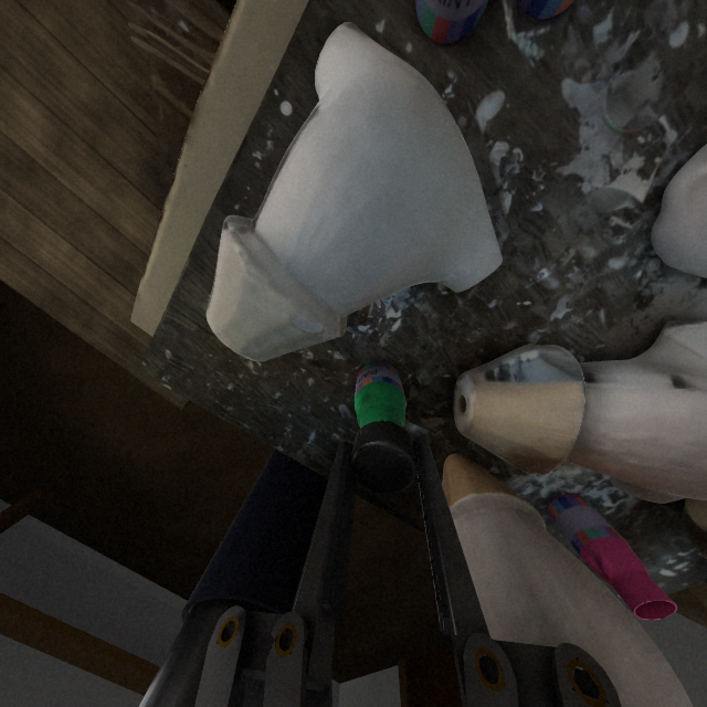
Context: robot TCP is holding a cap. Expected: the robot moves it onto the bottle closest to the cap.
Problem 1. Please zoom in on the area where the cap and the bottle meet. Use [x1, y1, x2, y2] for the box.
[330, 380, 450, 500]
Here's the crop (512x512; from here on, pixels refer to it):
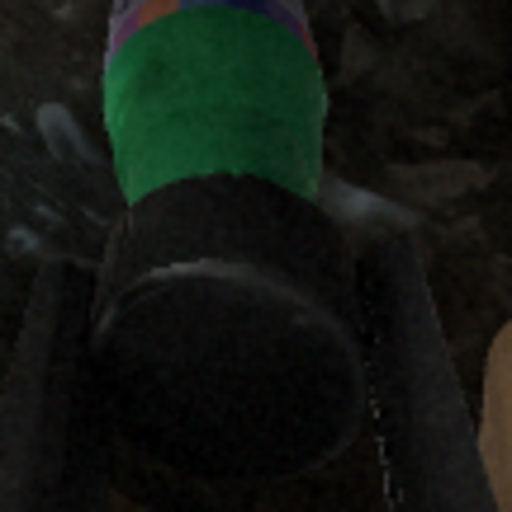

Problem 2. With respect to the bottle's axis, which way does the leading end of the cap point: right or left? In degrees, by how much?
Right, 5°

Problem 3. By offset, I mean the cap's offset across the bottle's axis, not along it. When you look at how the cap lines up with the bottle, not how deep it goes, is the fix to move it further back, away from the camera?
No

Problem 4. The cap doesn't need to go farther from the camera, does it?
No, it doesn't.
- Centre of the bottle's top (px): (224, 254)
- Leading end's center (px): (230, 280)
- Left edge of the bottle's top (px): (123, 257)
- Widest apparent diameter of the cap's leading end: 262 px
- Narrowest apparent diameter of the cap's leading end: 204 px
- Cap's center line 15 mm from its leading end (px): (225, 367)
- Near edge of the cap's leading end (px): (222, 171)
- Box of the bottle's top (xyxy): [124, 170, 326, 331]
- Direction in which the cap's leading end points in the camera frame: [0.17, -0.32, 0.93]
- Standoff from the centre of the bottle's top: 2.6 mm
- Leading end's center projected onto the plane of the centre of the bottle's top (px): (228, 266)
